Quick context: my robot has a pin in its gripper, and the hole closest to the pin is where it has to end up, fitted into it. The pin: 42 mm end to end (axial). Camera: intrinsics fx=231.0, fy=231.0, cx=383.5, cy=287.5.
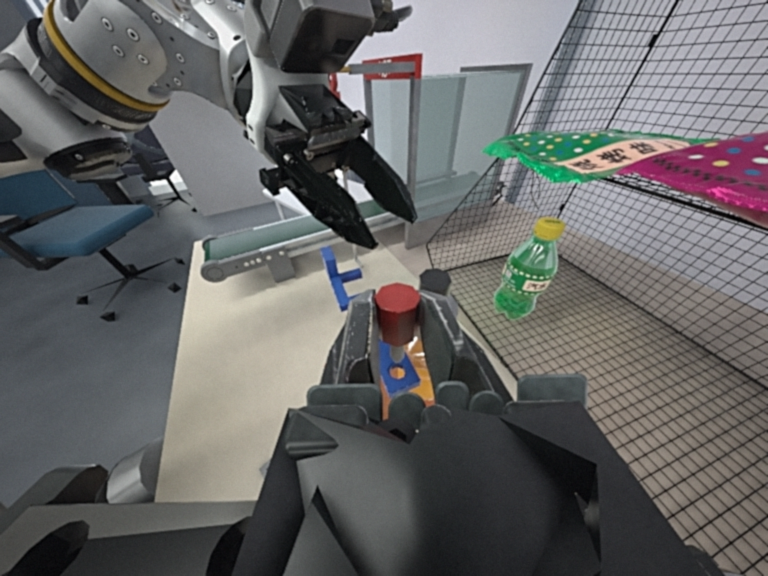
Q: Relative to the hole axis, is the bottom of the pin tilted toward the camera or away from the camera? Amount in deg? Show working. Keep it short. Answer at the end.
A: If it were straight, the pin would be seen about 30° from end-on
It's seen about 34° from end-on
Its tail end leans 34 - 30 = 4° away from the camera, so its bottom points toward the camera
Final answer: 4 degrees toward

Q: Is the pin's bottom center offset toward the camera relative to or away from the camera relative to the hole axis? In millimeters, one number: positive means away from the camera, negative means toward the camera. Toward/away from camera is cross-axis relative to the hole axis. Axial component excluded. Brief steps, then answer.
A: Bottom at x=397, y=359, hole at x=397, y=370
Gap along the axis ≈ 11.1 mm
Pushed straight in, it lands at x=397, y=370
Its miss has a component of 0.2 px toward the camera
Scale that way ≈ 1.76 px/mm
Offset = 0.2 / 1.76 = 0.1 mm
Final answer: -0.1

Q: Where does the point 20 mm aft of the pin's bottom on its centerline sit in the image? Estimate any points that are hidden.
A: x=397, y=333

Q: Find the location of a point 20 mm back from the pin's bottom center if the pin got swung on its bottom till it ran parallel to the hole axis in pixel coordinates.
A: x=397, y=336

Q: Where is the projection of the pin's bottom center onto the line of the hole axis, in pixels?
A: x=397, y=359
